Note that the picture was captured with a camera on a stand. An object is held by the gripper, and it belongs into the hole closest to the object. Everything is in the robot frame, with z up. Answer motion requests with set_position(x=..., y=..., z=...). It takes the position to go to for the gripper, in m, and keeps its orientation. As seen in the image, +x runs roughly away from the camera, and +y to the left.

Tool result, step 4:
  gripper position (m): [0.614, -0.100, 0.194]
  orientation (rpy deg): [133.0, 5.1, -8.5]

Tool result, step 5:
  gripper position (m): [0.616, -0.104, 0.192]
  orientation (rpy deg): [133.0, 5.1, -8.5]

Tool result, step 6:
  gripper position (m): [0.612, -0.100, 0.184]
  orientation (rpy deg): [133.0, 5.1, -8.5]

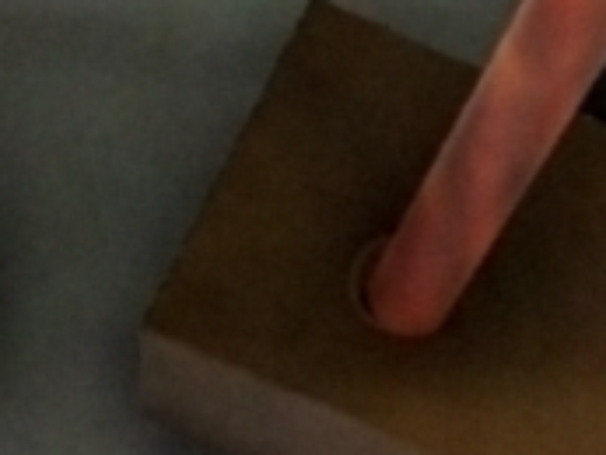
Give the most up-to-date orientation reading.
[133.0, 5.1, -8.5]

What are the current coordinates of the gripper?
[0.612, -0.100, 0.184]

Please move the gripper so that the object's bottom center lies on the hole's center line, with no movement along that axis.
set_position(x=0.615, y=-0.100, z=0.184)
